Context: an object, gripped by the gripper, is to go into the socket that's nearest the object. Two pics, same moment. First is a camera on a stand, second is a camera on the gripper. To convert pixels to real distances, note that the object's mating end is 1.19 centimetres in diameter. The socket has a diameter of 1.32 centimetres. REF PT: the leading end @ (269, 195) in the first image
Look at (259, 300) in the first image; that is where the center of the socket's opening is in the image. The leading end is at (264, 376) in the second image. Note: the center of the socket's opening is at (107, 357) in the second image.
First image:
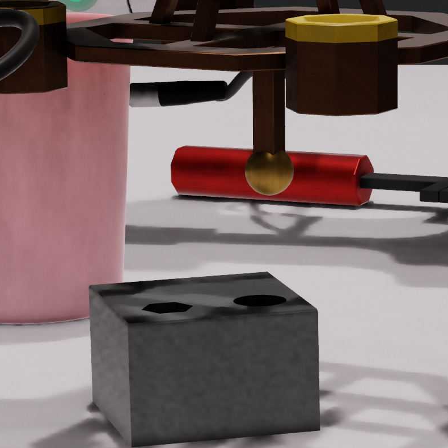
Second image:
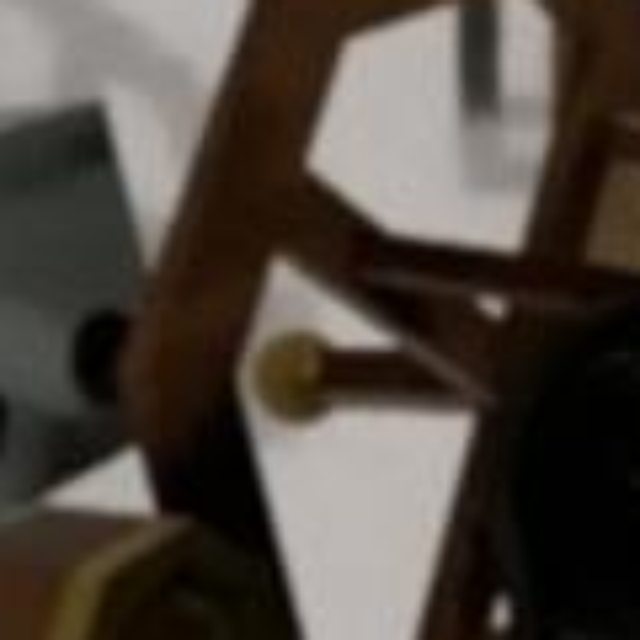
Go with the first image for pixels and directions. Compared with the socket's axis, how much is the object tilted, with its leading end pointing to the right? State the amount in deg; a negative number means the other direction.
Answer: -1
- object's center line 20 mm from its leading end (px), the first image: (268, 114)
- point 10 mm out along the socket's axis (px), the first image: (258, 261)
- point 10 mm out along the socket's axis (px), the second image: (156, 359)
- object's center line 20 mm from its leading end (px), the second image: (386, 379)
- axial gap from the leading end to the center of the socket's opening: 26.9 mm
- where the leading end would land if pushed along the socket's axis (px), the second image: (125, 369)
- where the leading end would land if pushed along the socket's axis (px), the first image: (271, 301)
